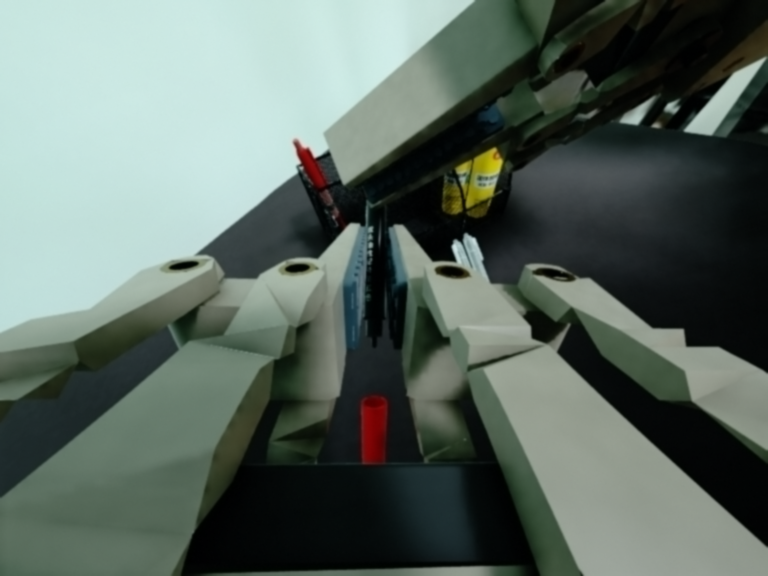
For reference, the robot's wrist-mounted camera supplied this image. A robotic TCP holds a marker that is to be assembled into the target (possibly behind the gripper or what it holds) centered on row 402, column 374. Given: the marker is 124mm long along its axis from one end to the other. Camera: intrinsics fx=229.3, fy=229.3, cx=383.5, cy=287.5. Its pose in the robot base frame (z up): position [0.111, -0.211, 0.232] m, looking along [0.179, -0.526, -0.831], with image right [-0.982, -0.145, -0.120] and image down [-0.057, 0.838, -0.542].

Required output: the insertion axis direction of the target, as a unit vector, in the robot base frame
[-0.04, 0.84, -0.55]
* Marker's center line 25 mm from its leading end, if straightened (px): (374, 283)
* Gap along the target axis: 20 mm
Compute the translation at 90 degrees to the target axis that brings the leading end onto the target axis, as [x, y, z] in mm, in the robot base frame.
[-0.8, 1.2, 1.9]
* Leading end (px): (374, 348)
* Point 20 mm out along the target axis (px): (375, 349)
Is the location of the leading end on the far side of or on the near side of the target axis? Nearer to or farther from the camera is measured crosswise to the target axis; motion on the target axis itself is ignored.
Far side
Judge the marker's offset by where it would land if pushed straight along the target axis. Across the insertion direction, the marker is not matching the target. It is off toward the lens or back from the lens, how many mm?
Back from the lens, 2 mm.
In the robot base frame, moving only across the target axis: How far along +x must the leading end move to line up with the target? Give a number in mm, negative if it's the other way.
-1
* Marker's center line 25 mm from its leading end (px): (375, 287)
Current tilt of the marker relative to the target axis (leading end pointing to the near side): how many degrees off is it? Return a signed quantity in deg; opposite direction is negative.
+21
